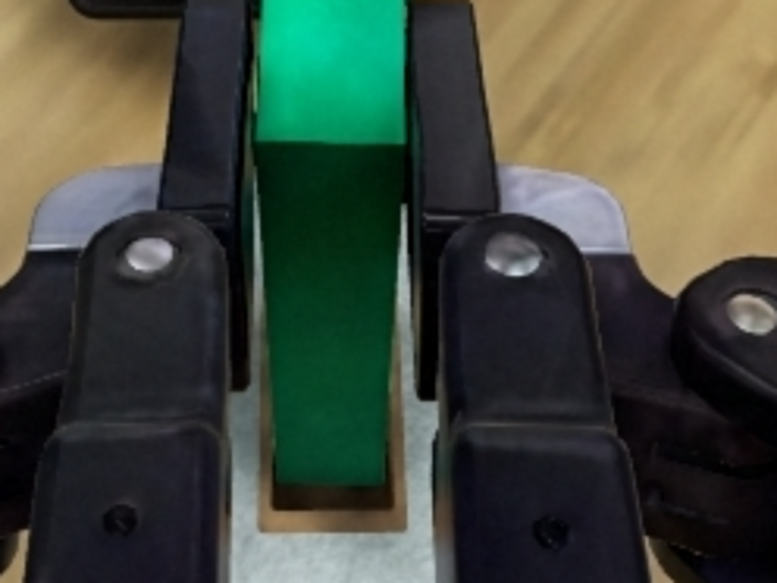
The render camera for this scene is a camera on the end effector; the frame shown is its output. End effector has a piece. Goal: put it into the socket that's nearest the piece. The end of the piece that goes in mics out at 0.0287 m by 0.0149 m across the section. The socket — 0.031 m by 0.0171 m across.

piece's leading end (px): (331, 385)
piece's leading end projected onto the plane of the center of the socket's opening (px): (331, 387)
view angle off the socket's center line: 22°
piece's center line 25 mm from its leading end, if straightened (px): (332, 309)
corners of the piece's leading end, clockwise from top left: (283, 291), (383, 293), (383, 487), (276, 484)
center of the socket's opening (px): (331, 399)
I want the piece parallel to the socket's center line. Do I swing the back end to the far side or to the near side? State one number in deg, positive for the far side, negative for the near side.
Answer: -1
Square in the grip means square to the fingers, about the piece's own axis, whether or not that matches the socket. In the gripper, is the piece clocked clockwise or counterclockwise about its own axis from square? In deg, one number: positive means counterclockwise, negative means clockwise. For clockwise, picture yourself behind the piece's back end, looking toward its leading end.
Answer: -1
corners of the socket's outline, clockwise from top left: (272, 297), (386, 297), (395, 510), (270, 510)
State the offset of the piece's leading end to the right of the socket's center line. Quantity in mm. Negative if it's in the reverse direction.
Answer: 0.1
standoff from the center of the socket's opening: 0.9 mm
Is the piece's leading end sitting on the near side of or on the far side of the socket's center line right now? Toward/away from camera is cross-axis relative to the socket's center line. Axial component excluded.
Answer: far side
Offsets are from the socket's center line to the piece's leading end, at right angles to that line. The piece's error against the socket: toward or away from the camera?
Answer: Away
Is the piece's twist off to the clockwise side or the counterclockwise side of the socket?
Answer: clockwise
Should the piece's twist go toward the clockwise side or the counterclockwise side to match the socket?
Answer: counterclockwise
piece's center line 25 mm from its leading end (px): (332, 305)
